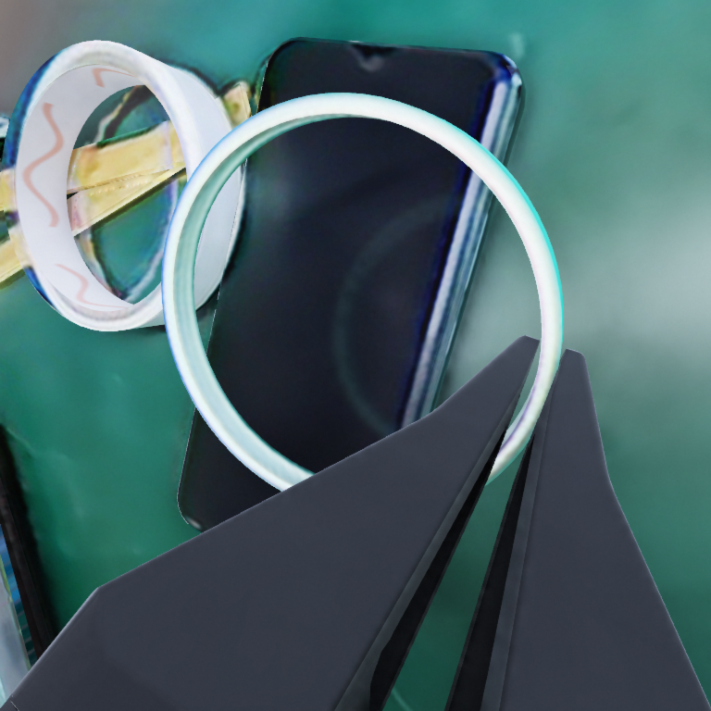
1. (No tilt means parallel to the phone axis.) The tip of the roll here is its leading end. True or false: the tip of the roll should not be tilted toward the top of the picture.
True
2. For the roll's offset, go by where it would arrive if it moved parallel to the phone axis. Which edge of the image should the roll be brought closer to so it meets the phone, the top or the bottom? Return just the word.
bottom
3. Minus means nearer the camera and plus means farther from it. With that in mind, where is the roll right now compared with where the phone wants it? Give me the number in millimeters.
-28.5 mm
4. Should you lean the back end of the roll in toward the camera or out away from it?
away
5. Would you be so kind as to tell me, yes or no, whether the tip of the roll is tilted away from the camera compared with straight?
Yes
